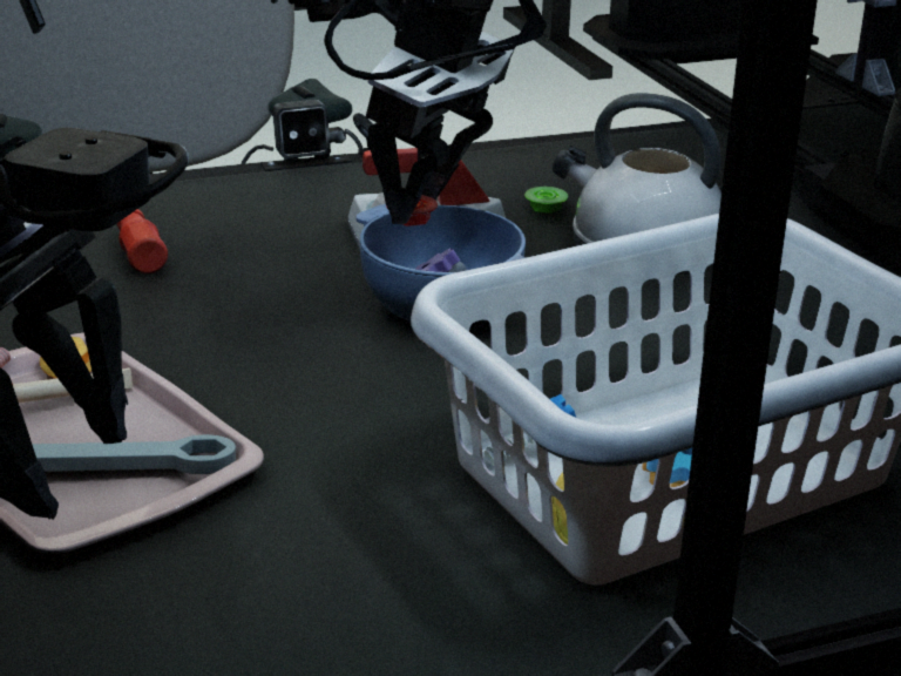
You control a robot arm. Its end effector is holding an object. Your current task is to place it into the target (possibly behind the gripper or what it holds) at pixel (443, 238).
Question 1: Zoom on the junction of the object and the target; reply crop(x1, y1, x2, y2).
crop(120, 80, 540, 500)
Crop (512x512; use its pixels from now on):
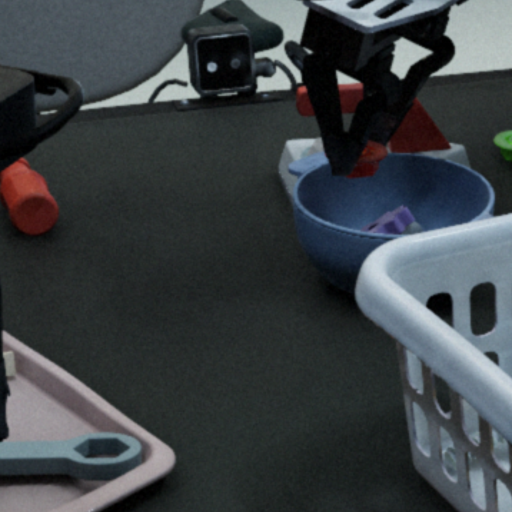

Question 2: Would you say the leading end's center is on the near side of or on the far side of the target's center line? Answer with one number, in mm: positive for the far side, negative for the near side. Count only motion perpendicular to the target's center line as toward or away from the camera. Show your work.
Leading end at (356, 170), target at (394, 192)
Gap along the axis ≈ 12.0 mm
Pushed straight in, it lands at (356, 188)
Its miss has a component of 3.7 px to the far side
Scale that way ≈ 0.69 px/mm
Offset = 3.7 / 0.69 = 5.4 mm
=> 5.4

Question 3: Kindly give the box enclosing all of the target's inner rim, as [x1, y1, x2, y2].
[297, 155, 489, 234]

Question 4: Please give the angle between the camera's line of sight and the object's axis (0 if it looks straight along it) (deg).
67°

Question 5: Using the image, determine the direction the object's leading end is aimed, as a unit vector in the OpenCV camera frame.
[0.00, 0.89, 0.46]

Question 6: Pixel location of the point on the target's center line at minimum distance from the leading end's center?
(394, 174)

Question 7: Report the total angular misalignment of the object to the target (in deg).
1°
